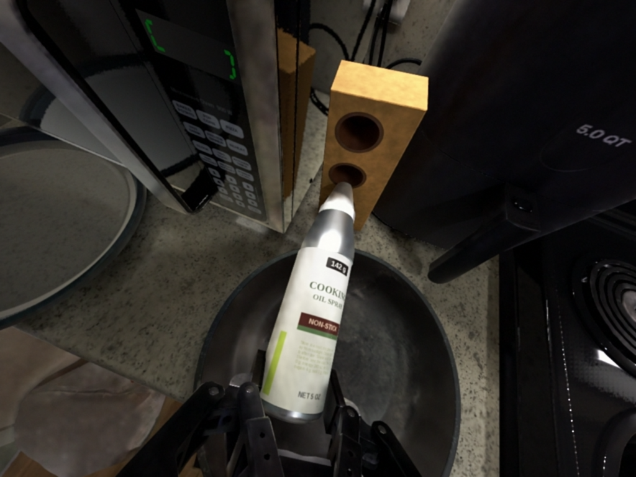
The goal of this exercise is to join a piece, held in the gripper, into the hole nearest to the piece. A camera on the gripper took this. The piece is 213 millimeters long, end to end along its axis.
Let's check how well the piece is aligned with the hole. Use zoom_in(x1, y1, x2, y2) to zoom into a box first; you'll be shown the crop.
zoom_in(280, 150, 440, 310)
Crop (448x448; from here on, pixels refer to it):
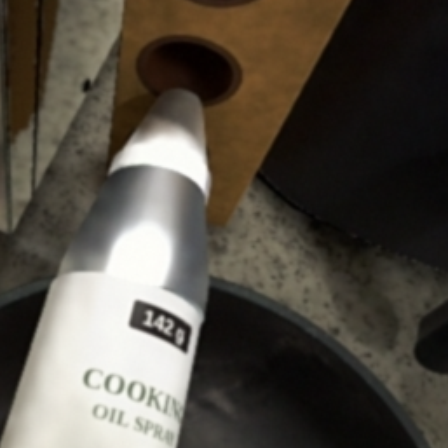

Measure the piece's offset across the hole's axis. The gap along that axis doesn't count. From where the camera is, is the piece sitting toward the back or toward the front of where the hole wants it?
back

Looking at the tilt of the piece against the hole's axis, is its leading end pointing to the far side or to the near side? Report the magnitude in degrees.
0 deg

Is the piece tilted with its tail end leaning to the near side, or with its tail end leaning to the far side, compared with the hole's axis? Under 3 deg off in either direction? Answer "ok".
ok
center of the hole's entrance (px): [188, 73]
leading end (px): [181, 100]
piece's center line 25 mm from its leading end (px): [168, 148]
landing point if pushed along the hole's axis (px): [184, 88]
